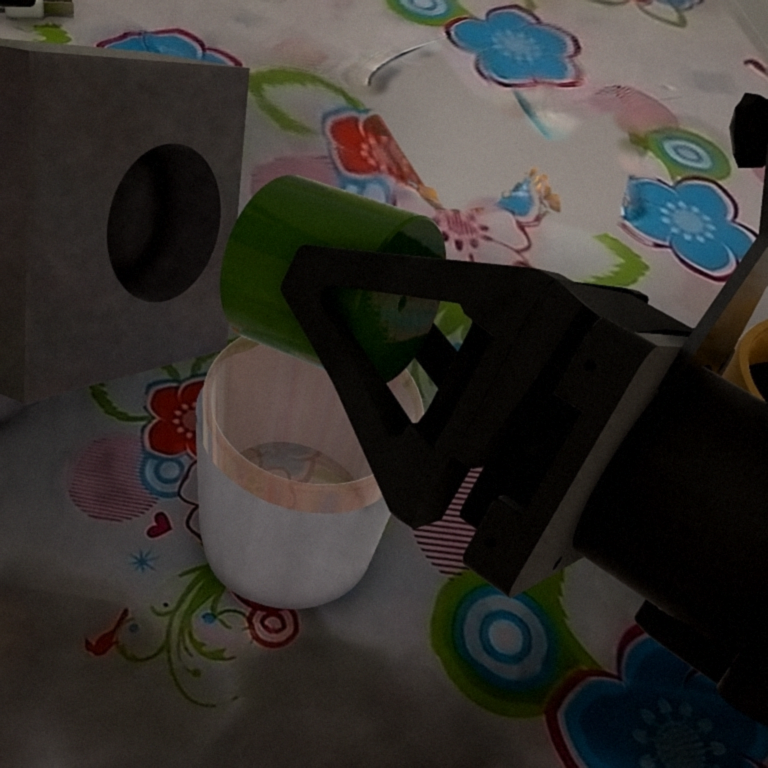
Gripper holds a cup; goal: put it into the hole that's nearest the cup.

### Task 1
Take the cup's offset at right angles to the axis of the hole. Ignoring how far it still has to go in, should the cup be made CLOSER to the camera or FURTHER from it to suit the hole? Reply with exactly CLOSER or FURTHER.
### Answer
FURTHER
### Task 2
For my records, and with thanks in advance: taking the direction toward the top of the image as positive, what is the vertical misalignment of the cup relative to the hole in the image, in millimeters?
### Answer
-1.5 mm
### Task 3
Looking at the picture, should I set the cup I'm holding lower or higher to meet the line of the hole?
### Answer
higher
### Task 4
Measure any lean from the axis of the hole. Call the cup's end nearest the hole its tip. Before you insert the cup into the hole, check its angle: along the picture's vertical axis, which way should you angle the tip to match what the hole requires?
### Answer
Down
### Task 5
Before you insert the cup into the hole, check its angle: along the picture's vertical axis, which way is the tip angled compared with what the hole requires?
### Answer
Up
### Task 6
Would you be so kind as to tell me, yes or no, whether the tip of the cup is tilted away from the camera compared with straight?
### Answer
No
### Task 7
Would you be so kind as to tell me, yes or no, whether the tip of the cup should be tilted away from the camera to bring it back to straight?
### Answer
Yes
